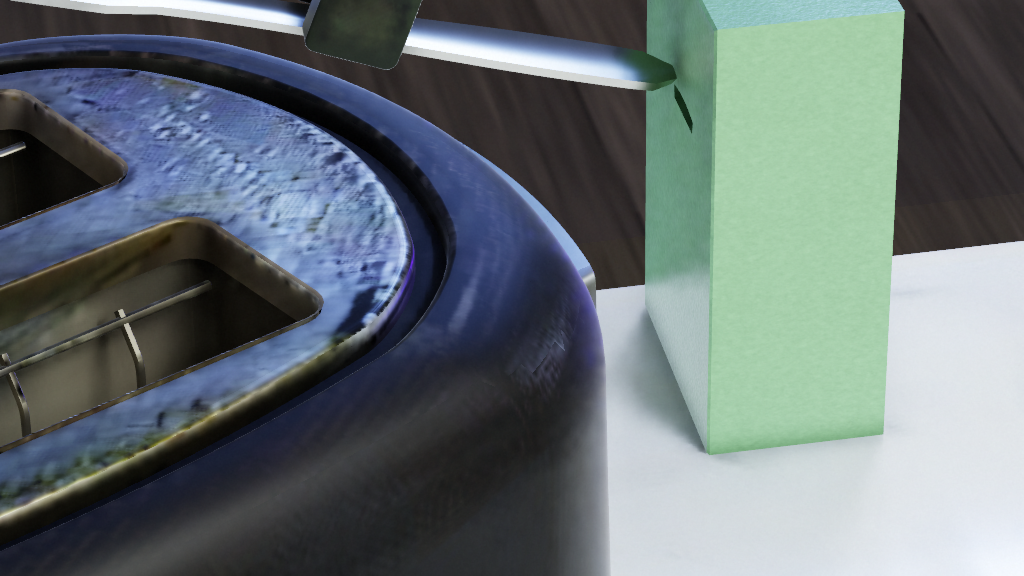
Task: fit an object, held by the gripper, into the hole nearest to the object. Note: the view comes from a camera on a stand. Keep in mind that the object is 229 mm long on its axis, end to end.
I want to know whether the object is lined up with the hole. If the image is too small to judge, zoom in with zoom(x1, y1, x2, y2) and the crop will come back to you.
zoom(430, 0, 760, 330)
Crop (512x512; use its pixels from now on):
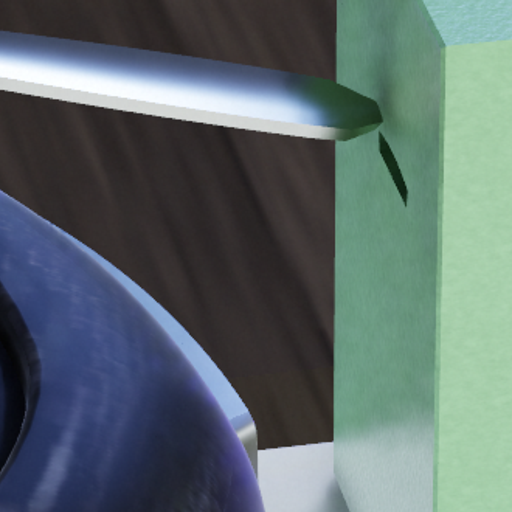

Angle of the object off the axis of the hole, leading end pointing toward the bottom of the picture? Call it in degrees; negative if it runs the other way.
13.6

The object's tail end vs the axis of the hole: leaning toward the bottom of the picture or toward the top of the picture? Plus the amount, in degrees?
13.6° up

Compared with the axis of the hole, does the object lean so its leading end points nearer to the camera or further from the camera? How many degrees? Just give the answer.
6.4° further

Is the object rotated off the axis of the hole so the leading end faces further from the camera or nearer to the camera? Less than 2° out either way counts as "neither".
Further

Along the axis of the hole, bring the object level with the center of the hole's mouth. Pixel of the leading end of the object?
(384, 114)

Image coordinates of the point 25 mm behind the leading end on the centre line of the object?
(215, 90)

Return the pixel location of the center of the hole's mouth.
(393, 166)

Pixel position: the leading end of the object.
(377, 114)

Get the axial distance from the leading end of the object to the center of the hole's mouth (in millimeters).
1.0

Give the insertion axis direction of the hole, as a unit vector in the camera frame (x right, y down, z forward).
[0.98, -0.11, 0.15]

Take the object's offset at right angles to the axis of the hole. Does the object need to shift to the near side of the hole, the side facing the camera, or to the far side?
near

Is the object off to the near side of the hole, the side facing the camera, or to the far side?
far
